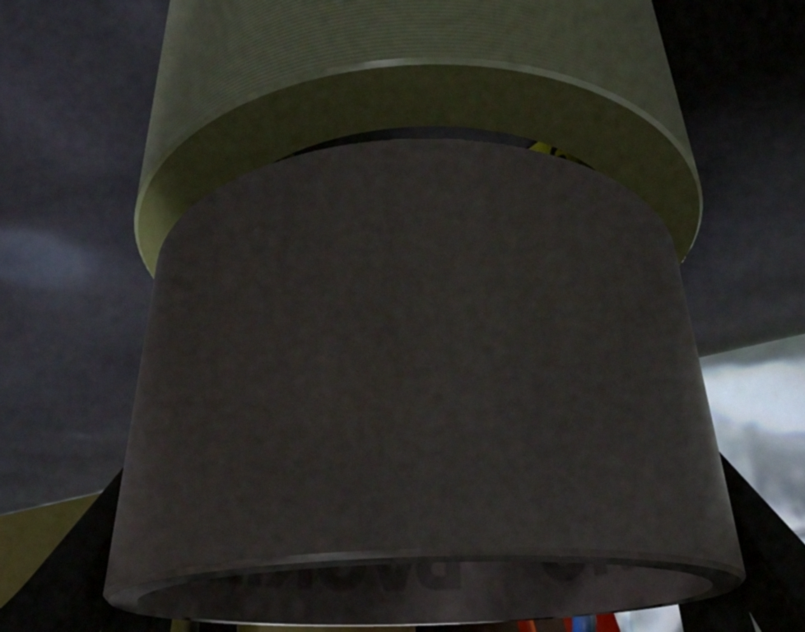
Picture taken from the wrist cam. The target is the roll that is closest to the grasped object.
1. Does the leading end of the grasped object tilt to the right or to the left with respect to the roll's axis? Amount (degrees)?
right, 0.9°
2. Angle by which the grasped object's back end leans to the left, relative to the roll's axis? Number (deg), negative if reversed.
+0.9
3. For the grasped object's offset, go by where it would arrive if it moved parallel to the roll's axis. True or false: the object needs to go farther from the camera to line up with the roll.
True
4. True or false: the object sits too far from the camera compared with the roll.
False
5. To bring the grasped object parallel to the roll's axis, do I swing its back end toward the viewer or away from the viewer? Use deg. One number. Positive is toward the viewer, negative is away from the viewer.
0.0
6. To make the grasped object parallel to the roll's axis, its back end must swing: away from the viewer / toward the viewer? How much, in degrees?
0.0°
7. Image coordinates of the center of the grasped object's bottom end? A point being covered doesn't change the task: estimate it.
(417, 301)
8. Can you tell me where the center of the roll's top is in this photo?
(420, 267)
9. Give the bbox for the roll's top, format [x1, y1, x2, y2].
[134, 63, 704, 371]
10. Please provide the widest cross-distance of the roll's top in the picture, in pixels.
570 px
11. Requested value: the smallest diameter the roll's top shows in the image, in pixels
308 px
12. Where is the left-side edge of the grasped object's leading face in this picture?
(170, 310)
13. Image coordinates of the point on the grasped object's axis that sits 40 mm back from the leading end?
(424, 544)
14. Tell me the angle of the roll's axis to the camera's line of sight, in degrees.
59.2°
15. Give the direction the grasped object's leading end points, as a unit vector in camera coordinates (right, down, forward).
[-0.03, -0.89, 0.45]
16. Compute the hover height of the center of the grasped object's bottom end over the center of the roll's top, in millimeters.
10.8 mm
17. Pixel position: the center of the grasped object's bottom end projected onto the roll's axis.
(423, 319)
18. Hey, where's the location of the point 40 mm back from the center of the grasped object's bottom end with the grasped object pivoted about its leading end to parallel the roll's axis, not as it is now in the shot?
(428, 543)
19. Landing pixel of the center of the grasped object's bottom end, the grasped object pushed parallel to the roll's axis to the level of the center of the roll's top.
(415, 248)
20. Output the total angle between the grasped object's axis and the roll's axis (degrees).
0.9°
